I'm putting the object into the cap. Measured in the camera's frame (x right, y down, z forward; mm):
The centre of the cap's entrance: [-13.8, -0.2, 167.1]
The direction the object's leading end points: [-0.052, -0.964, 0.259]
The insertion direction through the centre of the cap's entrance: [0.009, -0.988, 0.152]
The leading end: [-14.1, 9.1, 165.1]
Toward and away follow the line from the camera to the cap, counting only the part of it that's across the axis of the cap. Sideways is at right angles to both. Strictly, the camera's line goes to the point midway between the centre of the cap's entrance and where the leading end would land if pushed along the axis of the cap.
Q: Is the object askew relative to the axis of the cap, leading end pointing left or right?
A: Left
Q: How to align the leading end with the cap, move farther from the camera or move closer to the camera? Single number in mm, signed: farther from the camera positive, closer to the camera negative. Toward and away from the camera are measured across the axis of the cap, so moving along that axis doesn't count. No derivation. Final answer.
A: 1
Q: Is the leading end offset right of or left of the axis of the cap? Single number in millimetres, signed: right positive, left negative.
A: 0
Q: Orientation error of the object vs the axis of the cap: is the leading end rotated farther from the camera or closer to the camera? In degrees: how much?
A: 7° farther
